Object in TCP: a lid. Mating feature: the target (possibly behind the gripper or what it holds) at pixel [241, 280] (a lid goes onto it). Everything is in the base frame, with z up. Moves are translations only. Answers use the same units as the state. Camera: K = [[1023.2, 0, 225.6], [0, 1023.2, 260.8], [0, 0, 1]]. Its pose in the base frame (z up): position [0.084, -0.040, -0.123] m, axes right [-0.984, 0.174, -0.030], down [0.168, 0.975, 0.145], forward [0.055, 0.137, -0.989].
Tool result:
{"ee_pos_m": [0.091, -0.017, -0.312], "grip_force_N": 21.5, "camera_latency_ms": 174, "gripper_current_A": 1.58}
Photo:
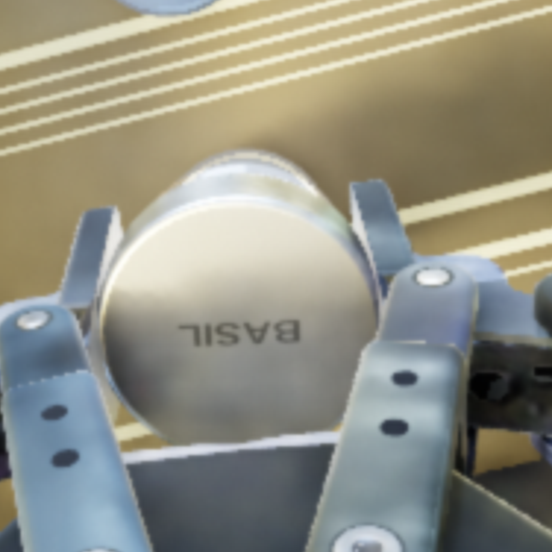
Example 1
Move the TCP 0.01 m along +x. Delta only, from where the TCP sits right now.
[0.010, 0.000, 0.000]

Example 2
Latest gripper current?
1.58 A

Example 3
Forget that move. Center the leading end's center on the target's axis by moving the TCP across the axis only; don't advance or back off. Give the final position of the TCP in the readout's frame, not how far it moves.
[0.091, -0.017, -0.312]
